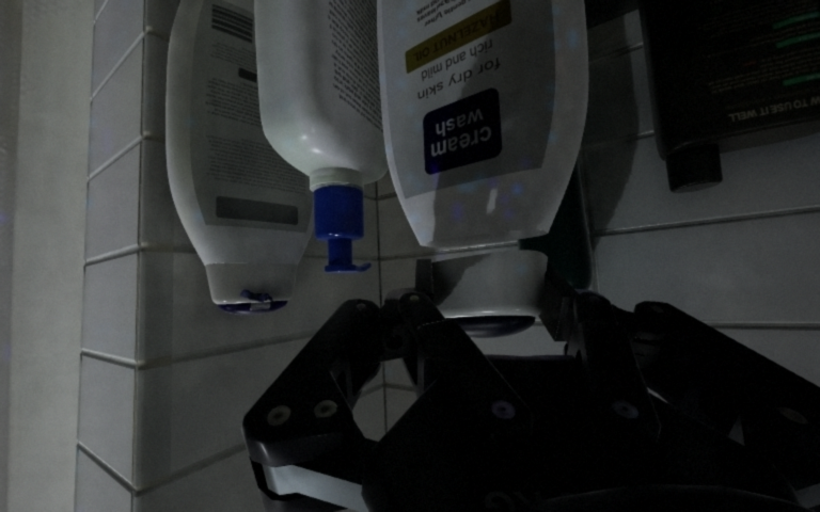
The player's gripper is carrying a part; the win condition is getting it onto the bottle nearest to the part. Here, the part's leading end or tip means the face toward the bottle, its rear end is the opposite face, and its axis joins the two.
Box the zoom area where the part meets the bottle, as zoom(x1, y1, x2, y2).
zoom(410, 140, 640, 370)
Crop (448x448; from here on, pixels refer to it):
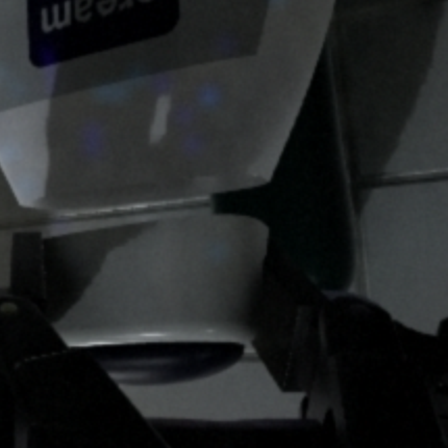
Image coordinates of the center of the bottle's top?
[136, 194]
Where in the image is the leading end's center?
[138, 240]
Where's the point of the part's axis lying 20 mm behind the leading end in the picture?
[142, 322]
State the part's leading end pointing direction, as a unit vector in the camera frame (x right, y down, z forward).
[0.01, -0.97, 0.26]
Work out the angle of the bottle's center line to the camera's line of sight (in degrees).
83
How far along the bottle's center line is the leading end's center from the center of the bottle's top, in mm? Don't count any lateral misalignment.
11.2 mm
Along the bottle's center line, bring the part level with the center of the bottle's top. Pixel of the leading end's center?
[135, 195]
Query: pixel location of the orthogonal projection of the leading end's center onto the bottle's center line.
[139, 240]
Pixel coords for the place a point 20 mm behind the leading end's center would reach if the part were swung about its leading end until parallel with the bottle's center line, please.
[143, 322]
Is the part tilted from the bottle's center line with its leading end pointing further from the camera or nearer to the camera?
further
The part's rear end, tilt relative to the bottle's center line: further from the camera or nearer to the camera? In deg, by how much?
10° nearer
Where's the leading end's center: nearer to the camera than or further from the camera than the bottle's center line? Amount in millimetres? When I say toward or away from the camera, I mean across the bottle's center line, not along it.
Unclear from this view: somewhere between 5.0 mm nearer and 12.0 mm further. I'd look again from closer, or from another side.
